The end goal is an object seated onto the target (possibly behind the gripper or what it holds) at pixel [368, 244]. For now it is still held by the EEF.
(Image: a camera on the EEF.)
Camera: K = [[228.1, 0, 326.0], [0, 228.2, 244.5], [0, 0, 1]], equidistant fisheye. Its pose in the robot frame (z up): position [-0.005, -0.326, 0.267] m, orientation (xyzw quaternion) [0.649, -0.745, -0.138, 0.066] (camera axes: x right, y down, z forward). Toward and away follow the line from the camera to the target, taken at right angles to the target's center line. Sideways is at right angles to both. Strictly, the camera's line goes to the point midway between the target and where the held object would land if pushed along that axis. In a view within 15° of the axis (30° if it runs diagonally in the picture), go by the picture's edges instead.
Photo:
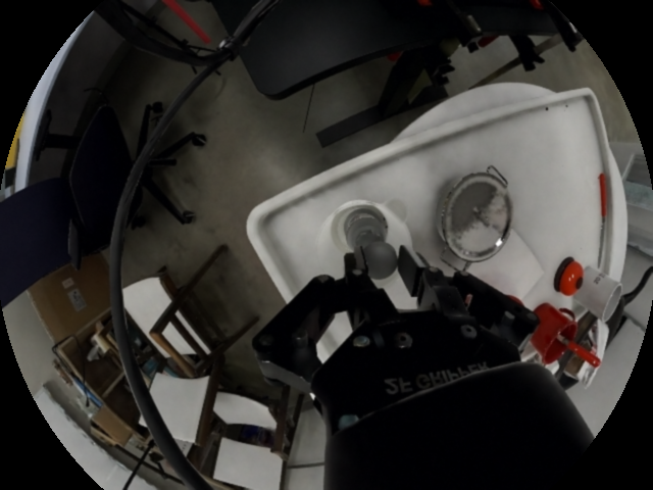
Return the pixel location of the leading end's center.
[378, 259]

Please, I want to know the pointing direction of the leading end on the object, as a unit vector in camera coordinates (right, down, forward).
[0.02, -0.39, 0.92]

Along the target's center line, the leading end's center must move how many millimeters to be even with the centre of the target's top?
Hard to tell at this size: roughly 8 to 29 mm. A closer look would settle it.

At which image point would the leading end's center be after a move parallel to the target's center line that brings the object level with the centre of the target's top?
[374, 249]

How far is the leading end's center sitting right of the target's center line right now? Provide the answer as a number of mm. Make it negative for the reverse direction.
3

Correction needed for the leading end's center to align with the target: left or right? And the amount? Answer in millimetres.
3 mm left

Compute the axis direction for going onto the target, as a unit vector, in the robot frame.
[0.00, 0.00, -1.00]

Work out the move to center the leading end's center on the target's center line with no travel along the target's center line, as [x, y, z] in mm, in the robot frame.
[5.1, 4.6, 0.0]

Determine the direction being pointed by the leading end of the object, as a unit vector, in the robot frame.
[0.11, 0.05, -0.99]

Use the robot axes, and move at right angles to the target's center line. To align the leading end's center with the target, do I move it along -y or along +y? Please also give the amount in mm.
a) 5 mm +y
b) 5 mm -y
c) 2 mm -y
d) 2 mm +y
a

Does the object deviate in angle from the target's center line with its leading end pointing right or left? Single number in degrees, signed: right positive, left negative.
-1.2

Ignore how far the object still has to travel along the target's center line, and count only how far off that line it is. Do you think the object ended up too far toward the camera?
No

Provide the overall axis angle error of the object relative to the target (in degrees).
6.7
